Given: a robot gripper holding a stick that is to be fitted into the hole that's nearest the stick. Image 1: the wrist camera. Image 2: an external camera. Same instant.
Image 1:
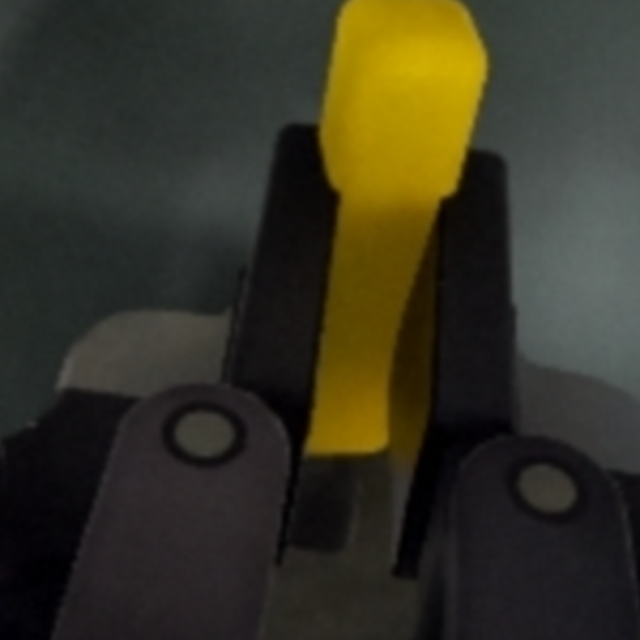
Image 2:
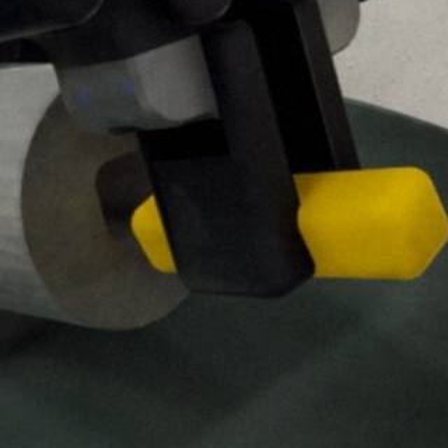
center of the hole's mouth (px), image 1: [296, 496]
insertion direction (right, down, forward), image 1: [-0.15, 0.84, 0.52]
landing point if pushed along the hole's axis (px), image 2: [128, 224]
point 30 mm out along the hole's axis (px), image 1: [336, 285]
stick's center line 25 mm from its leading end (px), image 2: [268, 225]

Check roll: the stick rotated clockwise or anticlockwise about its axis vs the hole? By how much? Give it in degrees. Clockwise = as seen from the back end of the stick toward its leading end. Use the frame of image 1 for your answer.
14 degrees anticlockwise

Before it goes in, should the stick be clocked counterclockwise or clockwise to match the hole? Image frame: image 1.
clockwise
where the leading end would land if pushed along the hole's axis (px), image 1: [321, 469]
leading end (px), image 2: [158, 227]

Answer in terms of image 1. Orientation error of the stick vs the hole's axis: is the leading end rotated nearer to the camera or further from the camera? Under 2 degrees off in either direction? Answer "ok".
further

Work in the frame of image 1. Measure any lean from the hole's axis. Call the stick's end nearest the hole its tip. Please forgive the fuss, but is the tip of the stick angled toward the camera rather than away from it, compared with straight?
No

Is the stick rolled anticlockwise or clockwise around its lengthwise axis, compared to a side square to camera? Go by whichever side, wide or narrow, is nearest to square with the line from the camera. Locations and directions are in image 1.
anticlockwise

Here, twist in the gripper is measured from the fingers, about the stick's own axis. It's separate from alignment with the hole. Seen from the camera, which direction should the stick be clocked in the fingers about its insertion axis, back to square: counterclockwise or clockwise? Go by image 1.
clockwise

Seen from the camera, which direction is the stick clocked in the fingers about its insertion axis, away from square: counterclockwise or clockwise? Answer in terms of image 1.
counterclockwise
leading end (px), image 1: [331, 421]
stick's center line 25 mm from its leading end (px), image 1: [367, 253]
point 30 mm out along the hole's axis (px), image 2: [262, 201]
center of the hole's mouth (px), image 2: [132, 194]

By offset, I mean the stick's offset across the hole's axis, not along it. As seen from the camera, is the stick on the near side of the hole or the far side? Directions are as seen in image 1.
far

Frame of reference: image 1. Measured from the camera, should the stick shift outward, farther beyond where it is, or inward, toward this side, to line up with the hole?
Inward
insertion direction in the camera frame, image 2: [-0.71, 0.00, 0.70]

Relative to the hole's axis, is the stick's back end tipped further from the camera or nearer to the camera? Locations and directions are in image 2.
nearer

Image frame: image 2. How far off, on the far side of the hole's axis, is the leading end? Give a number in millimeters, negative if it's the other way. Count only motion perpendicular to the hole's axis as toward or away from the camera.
0
